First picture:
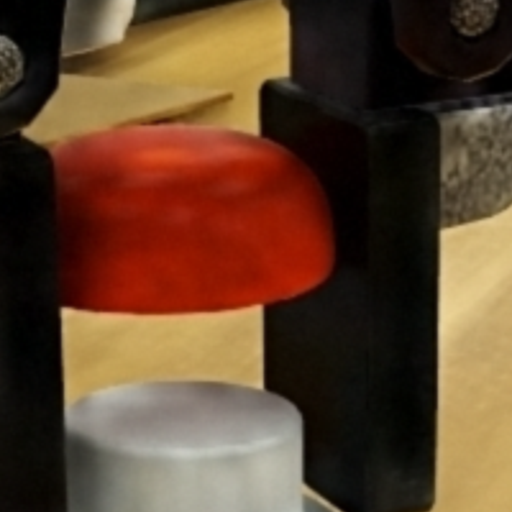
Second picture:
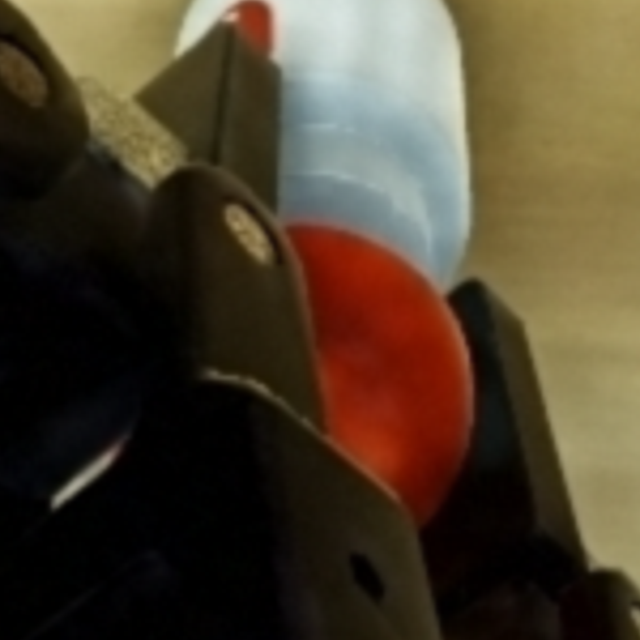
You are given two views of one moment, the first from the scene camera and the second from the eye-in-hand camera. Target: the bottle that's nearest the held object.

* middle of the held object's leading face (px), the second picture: (288, 380)
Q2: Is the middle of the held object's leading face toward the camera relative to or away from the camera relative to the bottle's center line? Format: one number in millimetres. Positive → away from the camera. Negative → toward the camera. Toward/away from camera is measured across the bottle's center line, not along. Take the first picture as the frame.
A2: +2.0
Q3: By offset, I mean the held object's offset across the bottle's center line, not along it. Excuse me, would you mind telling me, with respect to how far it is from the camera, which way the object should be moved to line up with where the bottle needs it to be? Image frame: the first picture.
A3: Nearer the camera
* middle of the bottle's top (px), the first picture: (180, 412)
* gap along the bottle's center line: 12.5 mm
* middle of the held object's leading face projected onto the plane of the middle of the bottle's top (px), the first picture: (168, 405)
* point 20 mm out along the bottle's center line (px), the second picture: (306, 419)
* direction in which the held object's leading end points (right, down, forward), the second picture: [-0.02, -0.32, 0.95]
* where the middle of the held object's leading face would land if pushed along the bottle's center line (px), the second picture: (293, 298)
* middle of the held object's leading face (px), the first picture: (166, 271)
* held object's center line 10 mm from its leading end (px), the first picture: (163, 160)
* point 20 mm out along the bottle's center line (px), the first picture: (177, 192)
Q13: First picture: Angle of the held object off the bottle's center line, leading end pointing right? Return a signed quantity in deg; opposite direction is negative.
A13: +1
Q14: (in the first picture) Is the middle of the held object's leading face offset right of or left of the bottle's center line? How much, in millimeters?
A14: left, 1.0 mm
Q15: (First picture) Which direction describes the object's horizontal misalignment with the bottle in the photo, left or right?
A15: Left
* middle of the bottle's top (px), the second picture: (311, 282)
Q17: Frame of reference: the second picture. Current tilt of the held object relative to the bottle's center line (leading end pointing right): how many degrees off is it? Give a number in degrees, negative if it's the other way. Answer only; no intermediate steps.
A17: -1
